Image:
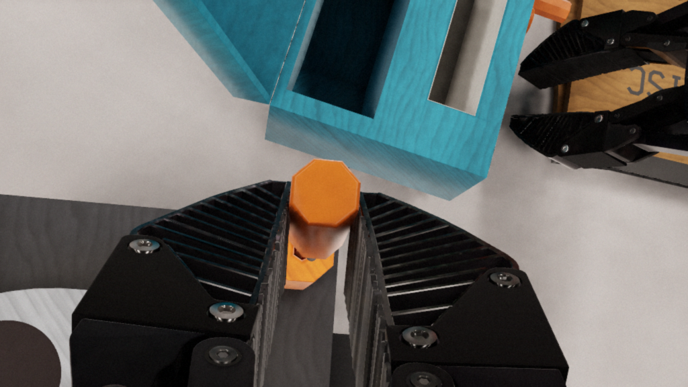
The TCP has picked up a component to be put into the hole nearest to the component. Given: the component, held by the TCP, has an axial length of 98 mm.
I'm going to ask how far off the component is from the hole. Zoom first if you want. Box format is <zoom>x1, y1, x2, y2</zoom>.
<zoom>260, 200, 360, 300</zoom>
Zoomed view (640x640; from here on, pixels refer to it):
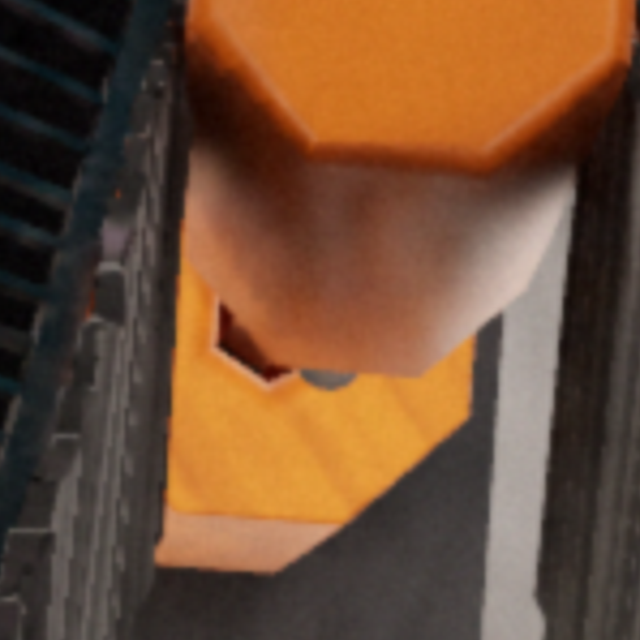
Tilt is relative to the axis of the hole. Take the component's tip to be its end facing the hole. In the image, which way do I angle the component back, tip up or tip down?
Tip up
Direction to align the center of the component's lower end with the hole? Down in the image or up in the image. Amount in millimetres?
4.1 mm up
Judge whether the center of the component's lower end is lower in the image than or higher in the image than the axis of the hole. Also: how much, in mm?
4.1 mm lower
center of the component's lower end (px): [328, 359]
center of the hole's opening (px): [275, 316]
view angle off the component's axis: 7.7°
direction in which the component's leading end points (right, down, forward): [-0.07, 0.21, 0.97]
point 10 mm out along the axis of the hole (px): [291, 295]
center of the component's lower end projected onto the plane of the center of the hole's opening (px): [297, 392]
